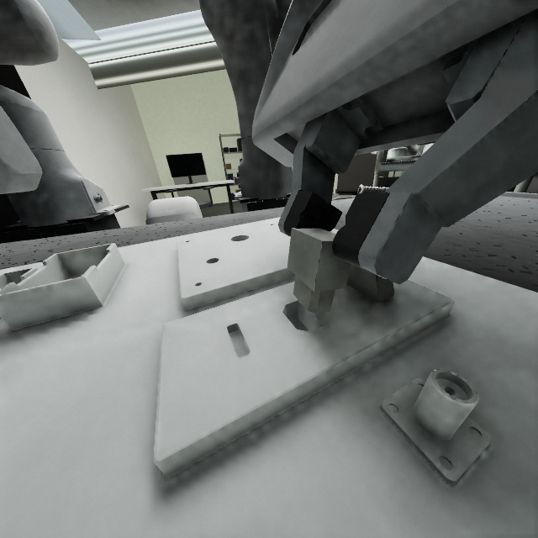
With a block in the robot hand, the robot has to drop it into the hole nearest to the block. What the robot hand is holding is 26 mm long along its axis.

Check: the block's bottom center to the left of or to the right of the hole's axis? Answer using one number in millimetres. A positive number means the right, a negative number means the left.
3.8
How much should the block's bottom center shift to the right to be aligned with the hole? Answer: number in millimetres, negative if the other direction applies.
-3.8
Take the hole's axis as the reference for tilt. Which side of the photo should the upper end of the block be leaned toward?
The left.
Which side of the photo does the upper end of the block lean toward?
The right.
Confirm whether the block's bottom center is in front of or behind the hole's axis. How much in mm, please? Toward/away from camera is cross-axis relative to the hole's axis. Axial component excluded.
In front, 1.1 mm
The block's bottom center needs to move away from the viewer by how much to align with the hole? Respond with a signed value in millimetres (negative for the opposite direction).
1.1
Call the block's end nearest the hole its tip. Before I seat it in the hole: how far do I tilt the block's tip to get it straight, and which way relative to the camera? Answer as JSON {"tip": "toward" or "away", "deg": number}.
{"tip": "away", "deg": 8}
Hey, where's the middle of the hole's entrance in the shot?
(299, 315)
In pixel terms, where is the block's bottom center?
(309, 300)
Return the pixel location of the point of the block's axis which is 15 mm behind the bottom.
(315, 264)
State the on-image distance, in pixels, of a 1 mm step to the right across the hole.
2.4
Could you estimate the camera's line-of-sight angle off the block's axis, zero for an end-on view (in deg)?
61°
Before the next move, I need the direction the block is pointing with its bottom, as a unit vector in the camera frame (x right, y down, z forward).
[-0.07, 0.93, 0.36]
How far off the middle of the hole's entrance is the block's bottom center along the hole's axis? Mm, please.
8.7 mm
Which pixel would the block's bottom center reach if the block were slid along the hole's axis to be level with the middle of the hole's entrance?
(308, 317)
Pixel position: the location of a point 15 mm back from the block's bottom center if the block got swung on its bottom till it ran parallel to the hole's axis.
(310, 266)
